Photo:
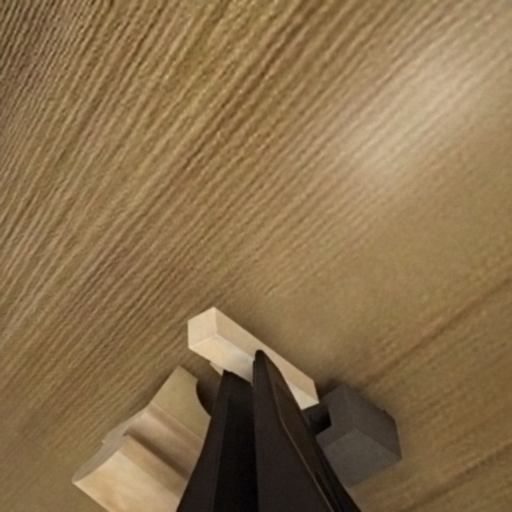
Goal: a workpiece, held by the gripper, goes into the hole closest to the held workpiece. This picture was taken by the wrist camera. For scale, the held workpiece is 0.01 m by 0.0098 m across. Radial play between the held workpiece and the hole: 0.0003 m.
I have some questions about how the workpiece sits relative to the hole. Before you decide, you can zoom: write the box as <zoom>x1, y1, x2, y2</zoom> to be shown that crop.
<zoom>250, 380, 350, 480</zoom>
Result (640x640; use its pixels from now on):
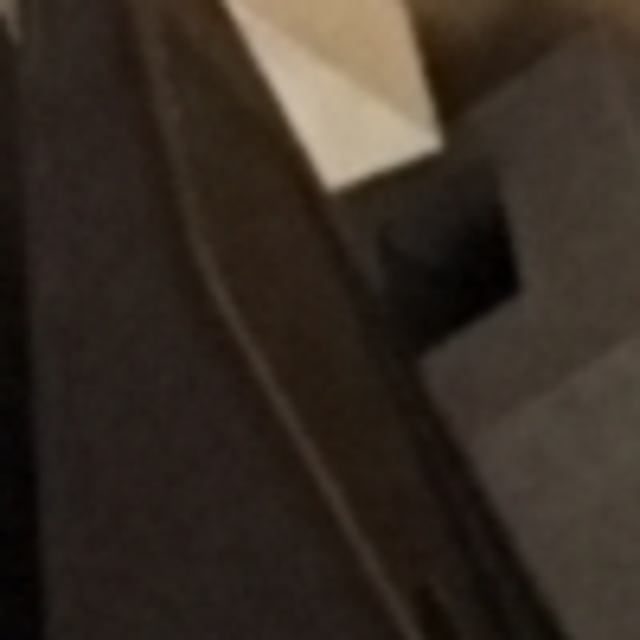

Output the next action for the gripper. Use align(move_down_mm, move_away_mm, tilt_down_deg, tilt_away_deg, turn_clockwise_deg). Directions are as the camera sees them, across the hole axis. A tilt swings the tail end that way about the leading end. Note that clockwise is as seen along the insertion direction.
align(5.3, -1.6, 0, 23, -5)
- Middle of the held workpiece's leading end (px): (355, 99)
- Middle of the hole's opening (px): (445, 258)
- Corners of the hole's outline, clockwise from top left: (374, 229), (492, 149), (523, 291), (397, 372)
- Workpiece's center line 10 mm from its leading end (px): (285, 53)
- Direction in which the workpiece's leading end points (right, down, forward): [0.52, 0.54, 0.67]
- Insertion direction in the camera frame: [0.74, 0.58, 0.34]
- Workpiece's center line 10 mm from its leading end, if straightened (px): (245, 27)
